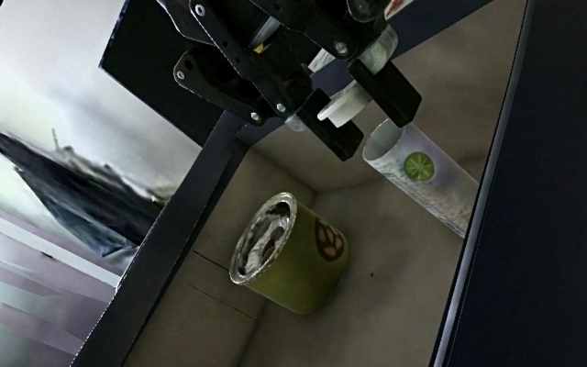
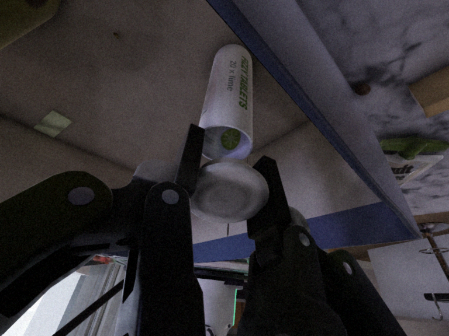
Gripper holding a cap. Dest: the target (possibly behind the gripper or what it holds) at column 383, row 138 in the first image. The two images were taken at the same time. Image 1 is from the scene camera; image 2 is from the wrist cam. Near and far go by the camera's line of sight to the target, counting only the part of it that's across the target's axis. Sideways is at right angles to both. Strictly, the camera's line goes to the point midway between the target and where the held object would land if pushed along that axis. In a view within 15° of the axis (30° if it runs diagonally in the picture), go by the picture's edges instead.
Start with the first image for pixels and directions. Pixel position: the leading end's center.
(357, 108)
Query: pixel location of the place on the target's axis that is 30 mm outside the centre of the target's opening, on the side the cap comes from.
(341, 102)
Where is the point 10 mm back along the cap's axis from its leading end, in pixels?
(344, 93)
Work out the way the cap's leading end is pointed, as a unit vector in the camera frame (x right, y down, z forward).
[0.67, 0.73, 0.15]
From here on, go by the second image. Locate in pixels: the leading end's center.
(225, 181)
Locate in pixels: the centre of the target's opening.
(223, 146)
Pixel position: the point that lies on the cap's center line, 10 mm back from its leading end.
(226, 198)
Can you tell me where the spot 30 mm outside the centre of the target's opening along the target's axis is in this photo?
(217, 198)
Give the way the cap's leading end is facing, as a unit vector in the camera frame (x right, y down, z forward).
[-0.02, -0.64, 0.77]
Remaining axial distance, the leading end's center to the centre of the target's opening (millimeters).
21.4 mm
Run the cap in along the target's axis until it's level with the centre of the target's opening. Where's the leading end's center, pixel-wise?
(229, 145)
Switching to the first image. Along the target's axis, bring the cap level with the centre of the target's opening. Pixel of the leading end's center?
(387, 134)
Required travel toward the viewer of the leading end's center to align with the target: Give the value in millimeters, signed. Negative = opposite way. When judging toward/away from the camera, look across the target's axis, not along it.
-0.1
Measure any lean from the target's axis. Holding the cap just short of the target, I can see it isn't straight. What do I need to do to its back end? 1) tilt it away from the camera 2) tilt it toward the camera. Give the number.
2
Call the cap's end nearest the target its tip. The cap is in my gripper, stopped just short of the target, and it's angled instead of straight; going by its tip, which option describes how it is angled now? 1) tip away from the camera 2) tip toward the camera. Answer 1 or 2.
2
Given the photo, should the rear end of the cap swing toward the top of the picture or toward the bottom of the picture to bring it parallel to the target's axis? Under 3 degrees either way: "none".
down
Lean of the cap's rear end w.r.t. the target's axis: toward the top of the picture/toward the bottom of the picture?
up
